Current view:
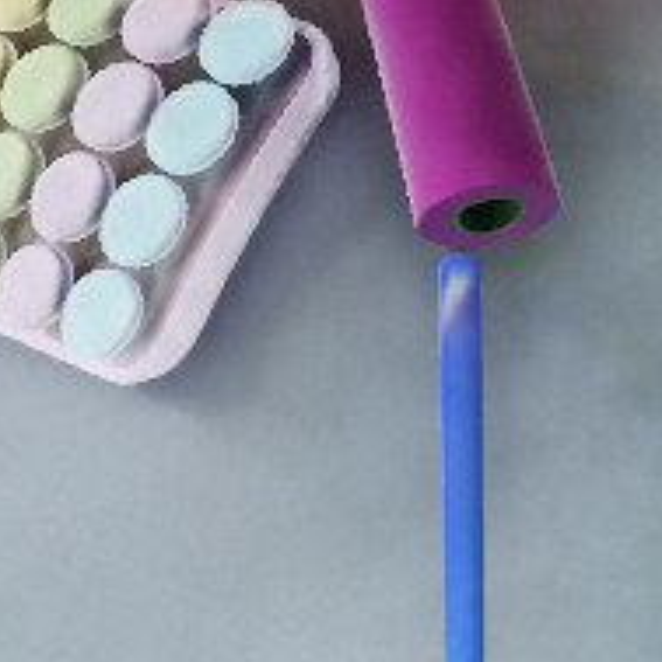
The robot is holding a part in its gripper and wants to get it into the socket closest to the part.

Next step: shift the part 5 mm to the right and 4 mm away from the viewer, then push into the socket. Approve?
No. Swing the part's tail end 12° to the right and 7° toward the viewer, pivoting on its leading end. Then make that move, and guide it straight in.

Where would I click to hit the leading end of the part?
[460, 253]

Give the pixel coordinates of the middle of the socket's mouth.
[489, 216]

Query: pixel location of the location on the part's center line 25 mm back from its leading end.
[462, 431]

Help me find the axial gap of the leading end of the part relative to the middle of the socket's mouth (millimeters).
7

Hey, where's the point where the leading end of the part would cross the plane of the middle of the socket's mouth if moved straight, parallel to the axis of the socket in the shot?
[450, 212]

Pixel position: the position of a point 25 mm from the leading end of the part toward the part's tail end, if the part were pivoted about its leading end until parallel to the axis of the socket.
[499, 426]
